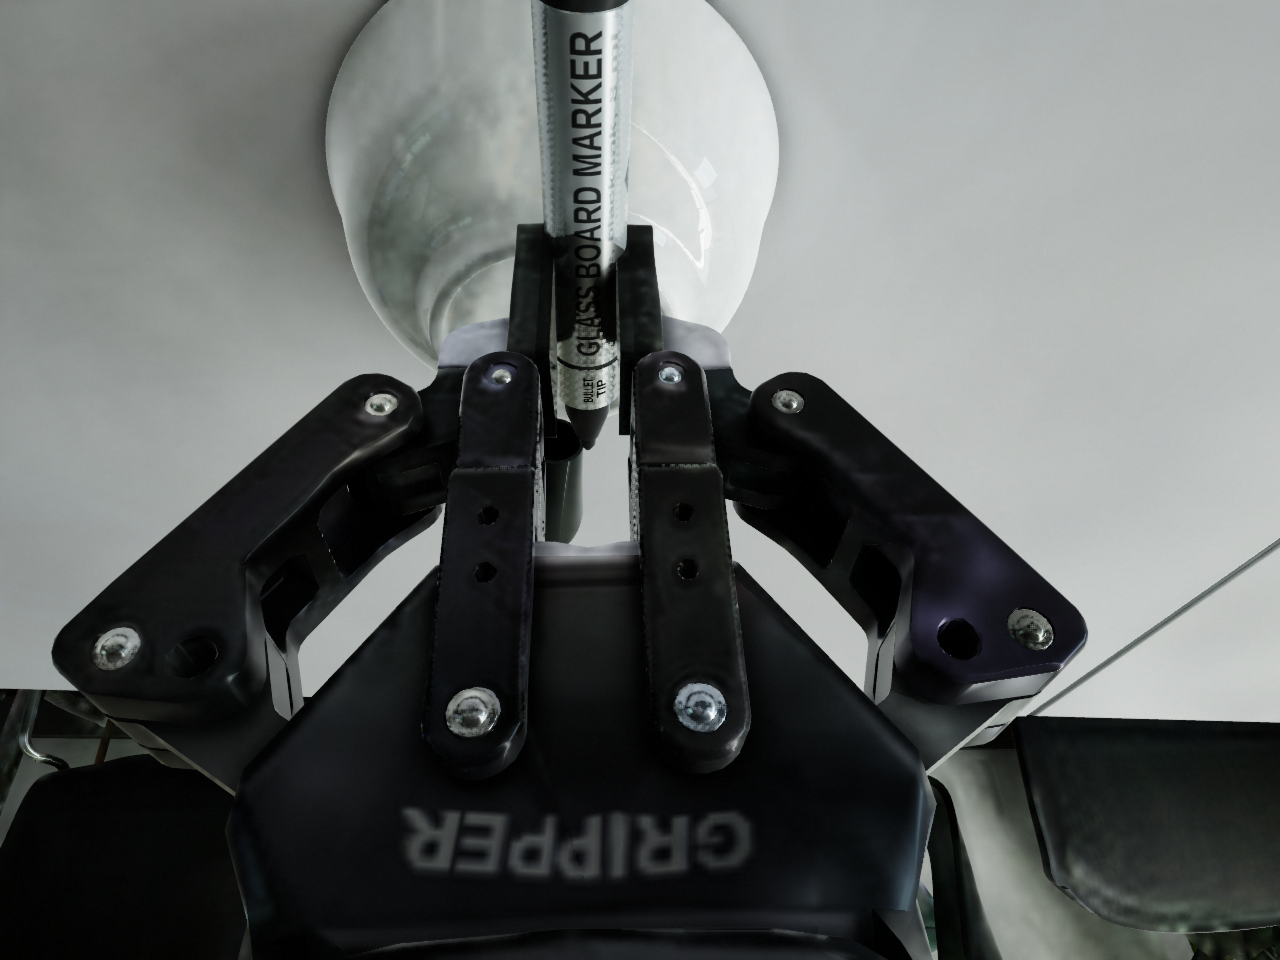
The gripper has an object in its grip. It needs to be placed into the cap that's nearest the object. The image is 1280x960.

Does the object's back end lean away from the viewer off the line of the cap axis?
no
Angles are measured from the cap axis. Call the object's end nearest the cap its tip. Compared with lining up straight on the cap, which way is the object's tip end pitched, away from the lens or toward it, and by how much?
Away from the lens, 2.5°
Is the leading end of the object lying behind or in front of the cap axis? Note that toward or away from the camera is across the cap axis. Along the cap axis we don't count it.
in front
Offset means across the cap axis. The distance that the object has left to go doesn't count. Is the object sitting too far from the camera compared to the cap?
No
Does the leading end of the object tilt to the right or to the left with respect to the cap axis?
right
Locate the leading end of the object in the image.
(587, 448)
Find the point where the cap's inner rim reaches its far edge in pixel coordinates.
(557, 421)
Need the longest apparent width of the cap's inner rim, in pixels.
52
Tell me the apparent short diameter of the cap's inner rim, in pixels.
39
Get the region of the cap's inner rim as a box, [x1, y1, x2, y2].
[528, 420, 580, 460]
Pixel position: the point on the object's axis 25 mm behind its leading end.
(587, 379)
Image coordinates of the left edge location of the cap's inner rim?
(528, 437)
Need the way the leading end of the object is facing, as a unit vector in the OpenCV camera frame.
[-0.04, 0.58, 0.81]
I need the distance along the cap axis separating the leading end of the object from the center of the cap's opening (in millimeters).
7.0
